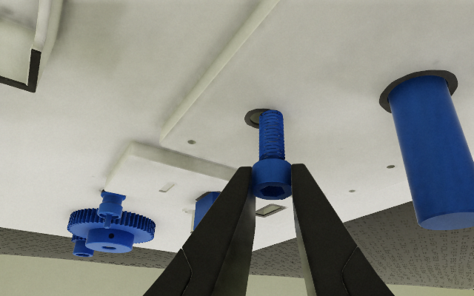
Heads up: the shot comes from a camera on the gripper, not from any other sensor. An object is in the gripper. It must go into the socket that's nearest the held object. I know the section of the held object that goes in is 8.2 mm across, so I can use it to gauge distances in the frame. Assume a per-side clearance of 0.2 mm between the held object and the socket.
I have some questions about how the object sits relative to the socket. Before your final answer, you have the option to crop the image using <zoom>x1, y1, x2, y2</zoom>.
<zoom>210, 80, 350, 220</zoom>
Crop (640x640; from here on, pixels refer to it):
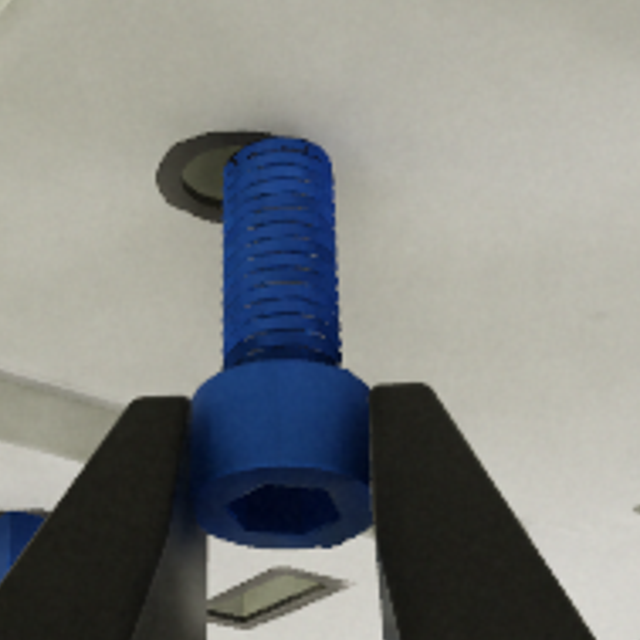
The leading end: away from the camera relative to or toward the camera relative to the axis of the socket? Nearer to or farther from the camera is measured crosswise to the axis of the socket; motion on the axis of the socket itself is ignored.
Toward
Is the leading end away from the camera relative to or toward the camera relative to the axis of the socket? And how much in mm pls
Toward, 2 mm
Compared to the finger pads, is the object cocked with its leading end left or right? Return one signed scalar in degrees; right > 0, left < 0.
-0.4
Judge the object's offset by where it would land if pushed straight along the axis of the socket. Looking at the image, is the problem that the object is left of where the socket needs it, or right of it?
It's right of it.
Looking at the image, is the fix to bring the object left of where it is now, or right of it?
The fix is to bring it left.
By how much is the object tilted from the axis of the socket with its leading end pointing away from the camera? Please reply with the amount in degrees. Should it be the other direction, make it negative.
3.9
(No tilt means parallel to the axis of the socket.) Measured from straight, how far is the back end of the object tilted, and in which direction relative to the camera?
3.9°, toward the camera
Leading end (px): (277, 170)
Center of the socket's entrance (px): (238, 179)
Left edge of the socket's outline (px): (180, 180)
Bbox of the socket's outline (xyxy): [181, 146, 296, 210]
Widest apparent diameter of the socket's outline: 115 px
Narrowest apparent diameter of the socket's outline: 64 px
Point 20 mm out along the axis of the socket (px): (241, 415)
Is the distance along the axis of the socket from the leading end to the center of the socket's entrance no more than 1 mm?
Yes
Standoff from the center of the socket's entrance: 1 mm
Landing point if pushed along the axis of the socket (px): (277, 163)
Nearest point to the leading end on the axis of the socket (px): (238, 186)
